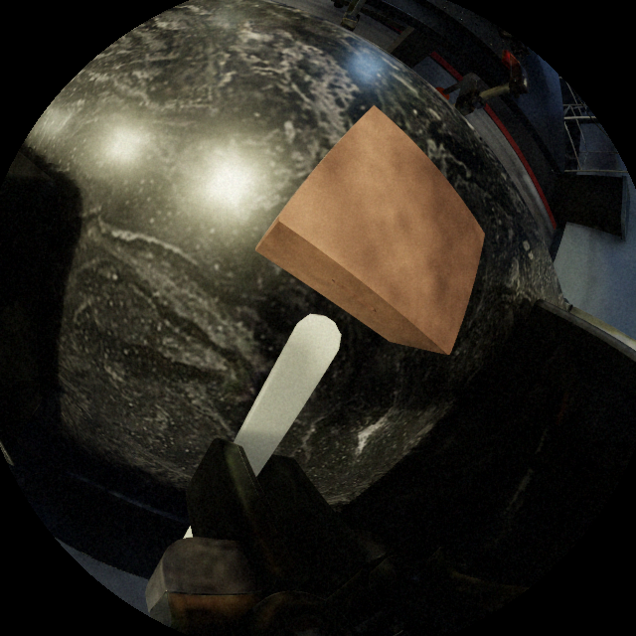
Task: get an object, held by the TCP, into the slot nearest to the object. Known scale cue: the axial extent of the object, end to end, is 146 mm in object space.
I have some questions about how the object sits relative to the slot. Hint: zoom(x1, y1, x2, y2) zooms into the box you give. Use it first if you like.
zoom(120, 190, 410, 480)
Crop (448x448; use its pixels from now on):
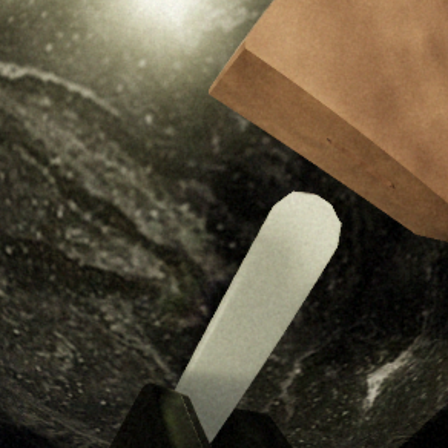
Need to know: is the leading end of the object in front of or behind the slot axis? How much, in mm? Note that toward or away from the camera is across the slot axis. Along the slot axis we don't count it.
behind, 6 mm
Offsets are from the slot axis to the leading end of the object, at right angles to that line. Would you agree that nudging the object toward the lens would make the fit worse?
No
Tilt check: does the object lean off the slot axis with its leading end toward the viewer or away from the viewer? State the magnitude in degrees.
0°
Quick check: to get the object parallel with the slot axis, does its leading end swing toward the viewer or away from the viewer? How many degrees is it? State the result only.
0°
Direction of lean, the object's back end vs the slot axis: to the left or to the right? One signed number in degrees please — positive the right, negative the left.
0
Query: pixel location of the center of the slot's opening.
(364, 165)
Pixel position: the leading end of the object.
(322, 199)
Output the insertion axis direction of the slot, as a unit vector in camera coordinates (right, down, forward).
[0.48, -0.87, 0.14]
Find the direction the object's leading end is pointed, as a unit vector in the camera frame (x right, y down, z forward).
[0.48, -0.87, 0.14]
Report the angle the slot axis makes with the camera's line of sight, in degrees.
73°
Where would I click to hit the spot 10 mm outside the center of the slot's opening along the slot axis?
(332, 225)
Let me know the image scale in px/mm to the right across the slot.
6.9
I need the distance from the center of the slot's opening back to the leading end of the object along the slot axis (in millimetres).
6 mm
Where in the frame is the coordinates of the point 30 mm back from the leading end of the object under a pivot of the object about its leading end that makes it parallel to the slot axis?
(232, 362)
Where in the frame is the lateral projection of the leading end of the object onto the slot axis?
(344, 203)
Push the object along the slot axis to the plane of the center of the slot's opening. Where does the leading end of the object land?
(340, 164)
